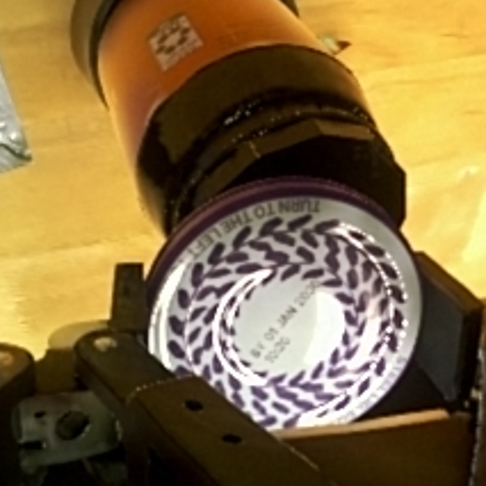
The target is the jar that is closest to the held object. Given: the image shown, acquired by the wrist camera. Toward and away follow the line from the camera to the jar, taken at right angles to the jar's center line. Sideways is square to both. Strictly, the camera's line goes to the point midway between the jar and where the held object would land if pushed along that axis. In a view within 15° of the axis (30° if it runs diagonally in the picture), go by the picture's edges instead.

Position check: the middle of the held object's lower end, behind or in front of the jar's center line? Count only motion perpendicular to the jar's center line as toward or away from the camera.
Behind

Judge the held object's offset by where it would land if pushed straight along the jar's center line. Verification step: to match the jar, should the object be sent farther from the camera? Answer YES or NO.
NO

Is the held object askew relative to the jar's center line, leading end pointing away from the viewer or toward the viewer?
Away

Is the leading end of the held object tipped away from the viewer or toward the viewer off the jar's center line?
Away
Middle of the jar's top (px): (304, 236)
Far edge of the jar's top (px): (335, 300)
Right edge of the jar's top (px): (408, 176)
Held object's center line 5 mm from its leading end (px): (286, 322)
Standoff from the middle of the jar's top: 15.9 mm
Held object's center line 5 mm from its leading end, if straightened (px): (289, 328)
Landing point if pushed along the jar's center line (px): (260, 268)
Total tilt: 25°
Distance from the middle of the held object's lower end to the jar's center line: 13.5 mm
